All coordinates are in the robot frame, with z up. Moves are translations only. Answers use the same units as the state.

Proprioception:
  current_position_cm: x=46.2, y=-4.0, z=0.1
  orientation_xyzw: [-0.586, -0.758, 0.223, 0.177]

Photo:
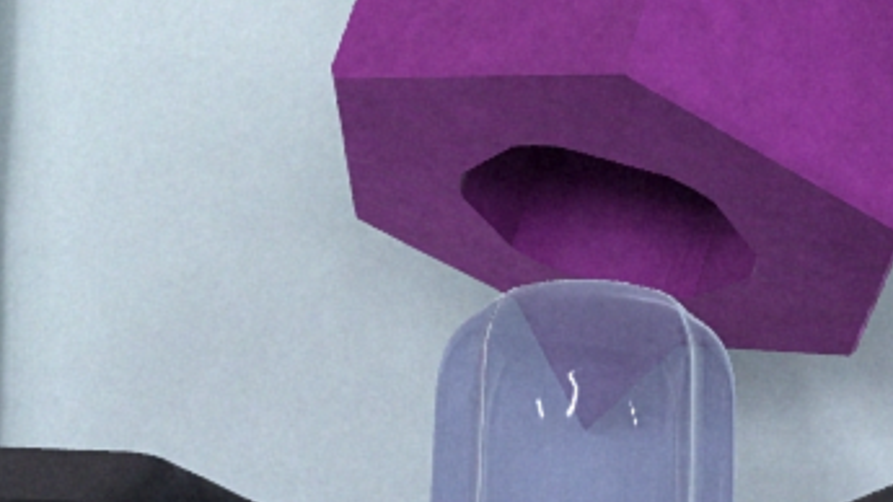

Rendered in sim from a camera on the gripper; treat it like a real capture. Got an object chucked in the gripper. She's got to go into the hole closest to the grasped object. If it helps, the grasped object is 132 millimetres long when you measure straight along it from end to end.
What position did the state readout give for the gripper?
x=46.2, y=-4.0, z=0.1

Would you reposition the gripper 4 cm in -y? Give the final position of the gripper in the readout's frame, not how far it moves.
x=46.2, y=-8.0, z=0.1
